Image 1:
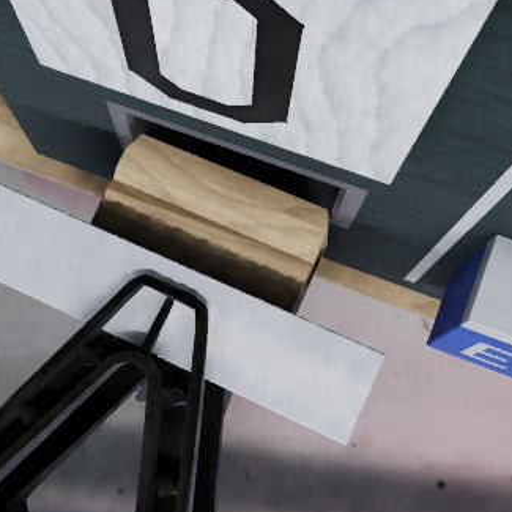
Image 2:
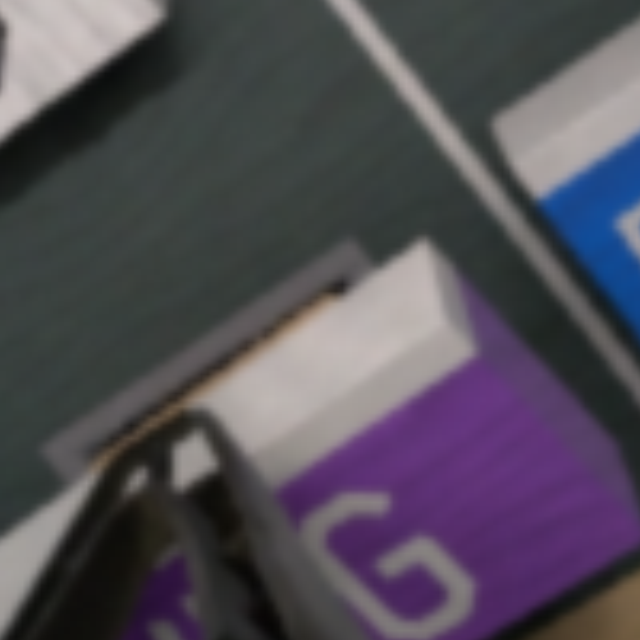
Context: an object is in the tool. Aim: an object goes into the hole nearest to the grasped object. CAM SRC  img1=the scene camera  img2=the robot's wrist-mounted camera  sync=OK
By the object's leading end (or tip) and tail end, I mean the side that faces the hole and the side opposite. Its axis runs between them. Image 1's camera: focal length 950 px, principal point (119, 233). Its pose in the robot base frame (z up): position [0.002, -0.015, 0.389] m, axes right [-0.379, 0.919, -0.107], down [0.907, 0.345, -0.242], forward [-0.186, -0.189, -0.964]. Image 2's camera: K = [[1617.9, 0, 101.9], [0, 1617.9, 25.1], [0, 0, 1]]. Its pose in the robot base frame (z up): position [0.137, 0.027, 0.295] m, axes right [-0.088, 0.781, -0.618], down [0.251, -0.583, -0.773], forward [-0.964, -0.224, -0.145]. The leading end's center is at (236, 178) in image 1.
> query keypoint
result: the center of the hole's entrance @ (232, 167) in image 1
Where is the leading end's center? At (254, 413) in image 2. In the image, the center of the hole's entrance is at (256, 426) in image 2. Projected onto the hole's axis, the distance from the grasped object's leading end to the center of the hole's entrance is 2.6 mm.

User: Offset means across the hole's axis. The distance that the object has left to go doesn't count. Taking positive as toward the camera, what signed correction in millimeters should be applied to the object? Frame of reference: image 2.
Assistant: -3.3 mm
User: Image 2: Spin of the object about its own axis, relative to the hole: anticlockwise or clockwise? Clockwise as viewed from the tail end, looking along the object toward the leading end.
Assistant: Anticlockwise
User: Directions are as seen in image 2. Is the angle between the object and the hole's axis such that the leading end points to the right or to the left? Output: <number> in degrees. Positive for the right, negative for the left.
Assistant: -1
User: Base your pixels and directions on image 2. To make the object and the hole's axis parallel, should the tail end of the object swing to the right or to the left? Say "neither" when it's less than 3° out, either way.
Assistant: neither
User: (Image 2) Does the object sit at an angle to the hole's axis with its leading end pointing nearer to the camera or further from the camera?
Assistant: Nearer
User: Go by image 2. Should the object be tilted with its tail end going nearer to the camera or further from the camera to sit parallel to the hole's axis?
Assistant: Nearer
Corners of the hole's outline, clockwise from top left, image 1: (127, 113), (343, 189), (331, 217), (137, 148)
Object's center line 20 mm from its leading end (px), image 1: (193, 274)
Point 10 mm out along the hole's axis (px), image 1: (214, 214)
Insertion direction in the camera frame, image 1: [0.38, -0.91, 0.17]
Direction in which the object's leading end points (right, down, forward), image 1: [0.42, -0.91, 0.05]
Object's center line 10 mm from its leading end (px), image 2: (257, 463)
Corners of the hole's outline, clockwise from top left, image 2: (80, 454), (342, 277), (438, 397), (175, 565)
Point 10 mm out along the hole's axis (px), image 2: (257, 466)
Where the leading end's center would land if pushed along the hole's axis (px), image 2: (254, 403)
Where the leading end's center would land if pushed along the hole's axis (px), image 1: (241, 166)
